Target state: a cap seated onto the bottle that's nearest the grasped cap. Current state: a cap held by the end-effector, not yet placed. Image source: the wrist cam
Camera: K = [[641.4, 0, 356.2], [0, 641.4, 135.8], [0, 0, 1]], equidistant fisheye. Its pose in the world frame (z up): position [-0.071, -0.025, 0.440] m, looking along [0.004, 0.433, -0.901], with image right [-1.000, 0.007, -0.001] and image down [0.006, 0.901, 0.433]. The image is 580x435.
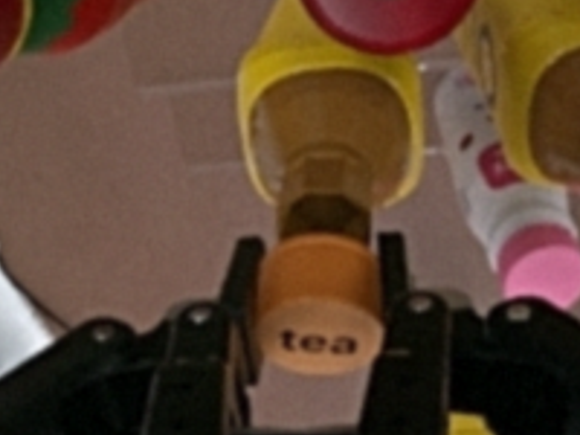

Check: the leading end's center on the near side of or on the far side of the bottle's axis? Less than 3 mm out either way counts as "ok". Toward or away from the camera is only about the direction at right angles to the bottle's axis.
far side
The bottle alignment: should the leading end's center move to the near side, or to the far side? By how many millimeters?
9 mm to the near side
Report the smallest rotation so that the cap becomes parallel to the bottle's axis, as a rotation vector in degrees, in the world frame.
[12, 1, 0]
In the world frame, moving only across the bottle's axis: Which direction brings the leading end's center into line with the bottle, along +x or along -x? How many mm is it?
0 mm
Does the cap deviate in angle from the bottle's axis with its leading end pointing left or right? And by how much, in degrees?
2 degrees left
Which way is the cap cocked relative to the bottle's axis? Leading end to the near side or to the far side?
near side
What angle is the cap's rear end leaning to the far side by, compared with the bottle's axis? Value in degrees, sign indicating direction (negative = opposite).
11
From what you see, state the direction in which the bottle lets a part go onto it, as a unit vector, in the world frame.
[0.00, 0.00, -1.00]
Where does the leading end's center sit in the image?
(321, 273)
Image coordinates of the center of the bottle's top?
(323, 229)
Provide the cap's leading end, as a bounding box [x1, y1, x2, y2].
[260, 230, 383, 310]
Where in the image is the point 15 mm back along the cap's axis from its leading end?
(320, 321)
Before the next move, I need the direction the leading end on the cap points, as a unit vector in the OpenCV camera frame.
[-0.02, -0.61, 0.80]
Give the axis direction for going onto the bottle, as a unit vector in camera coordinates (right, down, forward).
[0.00, -0.43, 0.90]
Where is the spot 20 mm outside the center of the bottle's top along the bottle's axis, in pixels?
(319, 277)
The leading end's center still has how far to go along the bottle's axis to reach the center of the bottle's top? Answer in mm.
7 mm
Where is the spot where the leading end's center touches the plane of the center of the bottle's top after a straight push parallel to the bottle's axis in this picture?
(323, 256)
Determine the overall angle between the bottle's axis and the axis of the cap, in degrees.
12
